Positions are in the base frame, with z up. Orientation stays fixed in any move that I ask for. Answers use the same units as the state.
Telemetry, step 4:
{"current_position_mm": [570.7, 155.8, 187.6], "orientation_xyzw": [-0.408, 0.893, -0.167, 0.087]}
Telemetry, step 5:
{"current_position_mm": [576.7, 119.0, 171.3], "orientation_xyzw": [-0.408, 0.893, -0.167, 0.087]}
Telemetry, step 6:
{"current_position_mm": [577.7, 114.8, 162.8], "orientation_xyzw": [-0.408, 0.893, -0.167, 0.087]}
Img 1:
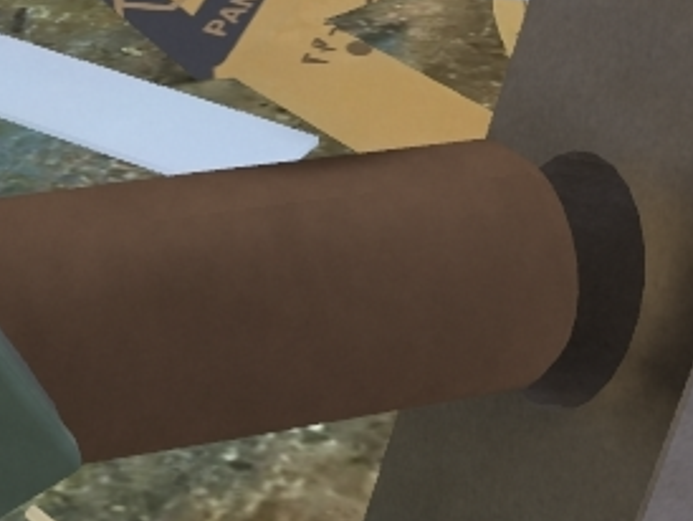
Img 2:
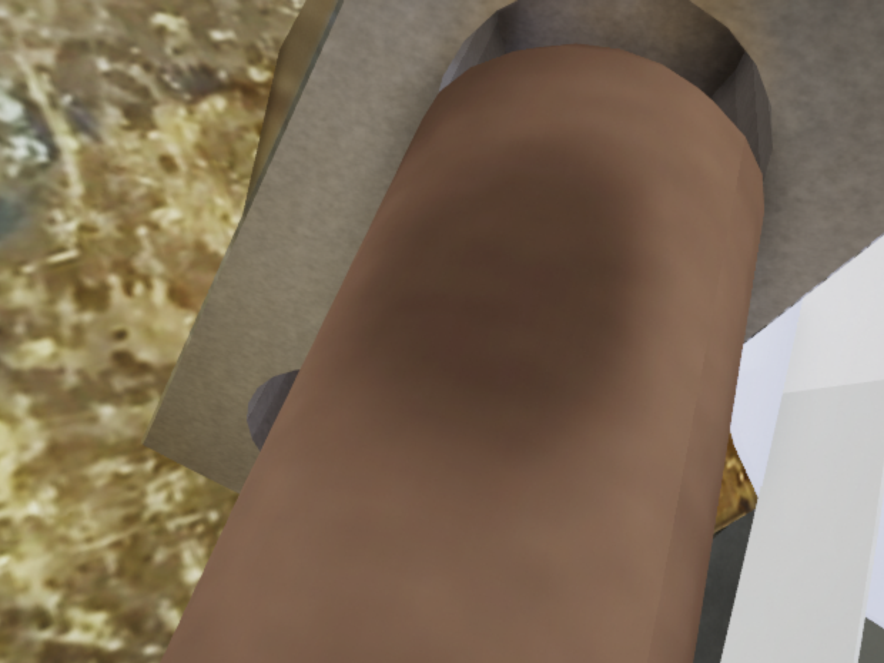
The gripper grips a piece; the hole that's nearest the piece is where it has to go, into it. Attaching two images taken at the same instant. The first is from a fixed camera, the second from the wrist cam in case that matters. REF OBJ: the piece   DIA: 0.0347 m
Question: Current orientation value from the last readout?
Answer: [-0.408, 0.893, -0.167, 0.087]
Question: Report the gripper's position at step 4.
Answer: [570.7, 155.8, 187.6]
